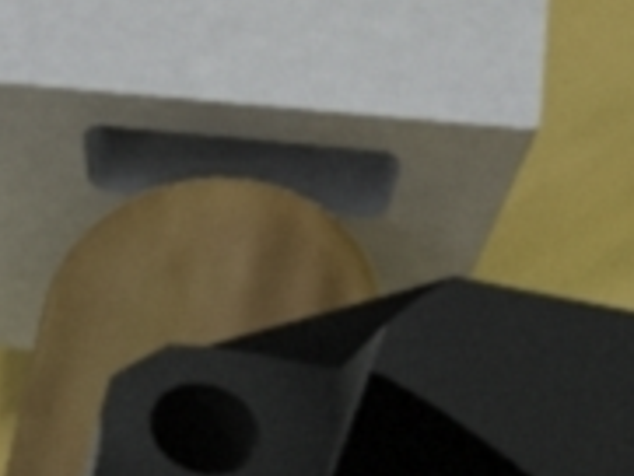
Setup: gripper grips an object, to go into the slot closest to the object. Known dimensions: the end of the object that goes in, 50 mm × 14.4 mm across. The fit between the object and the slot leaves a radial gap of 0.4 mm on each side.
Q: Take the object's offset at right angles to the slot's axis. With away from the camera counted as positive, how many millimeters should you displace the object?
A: 3.9 mm

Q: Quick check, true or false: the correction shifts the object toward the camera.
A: False

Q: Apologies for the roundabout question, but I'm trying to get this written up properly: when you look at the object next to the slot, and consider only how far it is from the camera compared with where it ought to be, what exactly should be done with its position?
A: Move it farther from the camera

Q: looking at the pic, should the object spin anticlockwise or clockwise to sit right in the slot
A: clockwise
